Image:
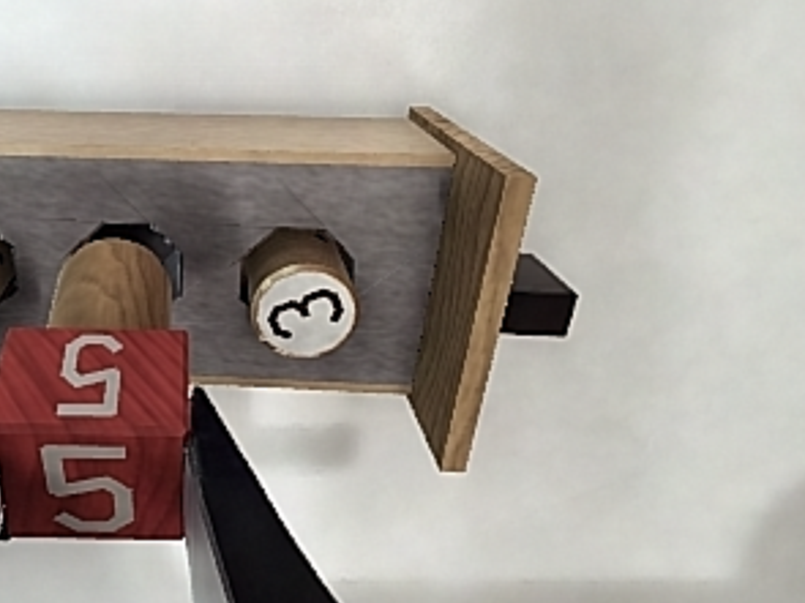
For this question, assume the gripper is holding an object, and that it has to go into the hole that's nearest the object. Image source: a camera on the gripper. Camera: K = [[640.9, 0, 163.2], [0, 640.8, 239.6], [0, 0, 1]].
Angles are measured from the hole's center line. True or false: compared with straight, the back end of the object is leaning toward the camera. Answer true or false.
false
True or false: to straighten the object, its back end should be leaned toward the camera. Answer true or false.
true
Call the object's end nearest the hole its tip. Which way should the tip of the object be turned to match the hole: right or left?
Right
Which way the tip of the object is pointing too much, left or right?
It points too much to the left.
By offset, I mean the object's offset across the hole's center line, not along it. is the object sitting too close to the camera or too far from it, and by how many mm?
too close to the camera, 12 mm
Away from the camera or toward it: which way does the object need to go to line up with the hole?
away
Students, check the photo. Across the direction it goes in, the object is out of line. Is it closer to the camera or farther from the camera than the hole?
Closer
